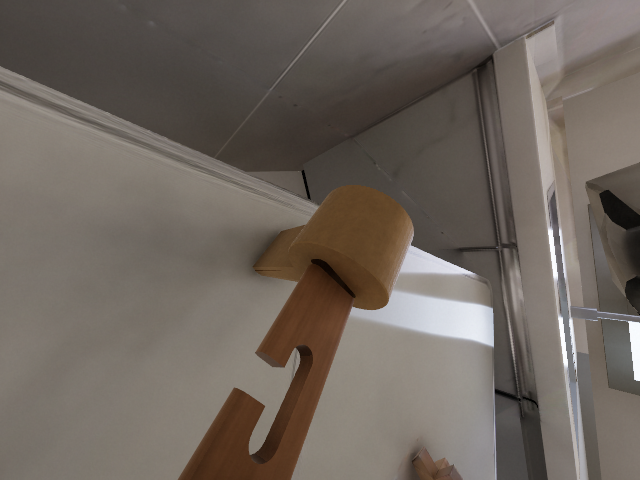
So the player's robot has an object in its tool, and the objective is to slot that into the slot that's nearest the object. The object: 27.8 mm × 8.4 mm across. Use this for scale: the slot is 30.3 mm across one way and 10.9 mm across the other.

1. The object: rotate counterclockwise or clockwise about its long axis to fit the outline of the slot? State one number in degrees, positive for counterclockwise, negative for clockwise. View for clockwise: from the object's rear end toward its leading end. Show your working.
Across its leading end, its midline runs from (309,265) to (350,303)
Matched to the slot, that would run from (314,263) to (345,304)
So it's rolled about 14° counterclockwise
Answer: -14

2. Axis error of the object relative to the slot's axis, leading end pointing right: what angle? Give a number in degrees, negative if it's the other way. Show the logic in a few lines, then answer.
Leading end at (330,284)
50 mm back along its center line: (273,406)
If it were straight, that would be at (266,401)
The difference has a component of 8.4 px right
At about 3.07 px/mm, that's 8.4 / 3.07 = 2.7 mm
Its rear end leans asin(2.7 / 50) = 3° that way, so its leading end points left
Answer: -3

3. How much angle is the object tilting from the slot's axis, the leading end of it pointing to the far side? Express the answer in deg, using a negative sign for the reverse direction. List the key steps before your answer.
If it were straight, the object would be seen about 69° from end-on
It's seen about 56° from end-on
Its rear end leans 69 - 56 = 13° to the near side, so its leading end points to the far side
Answer: 13
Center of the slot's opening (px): (333,279)
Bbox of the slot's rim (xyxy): [310, 258, 355, 297]
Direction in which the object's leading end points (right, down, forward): [0.39, -0.62, 0.68]
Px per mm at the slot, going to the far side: 0.8
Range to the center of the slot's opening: 10.9 cm
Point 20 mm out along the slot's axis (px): (313,316)
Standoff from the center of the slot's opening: 3.8 mm
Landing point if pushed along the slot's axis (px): (334,278)
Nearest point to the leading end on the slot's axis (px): (330,285)
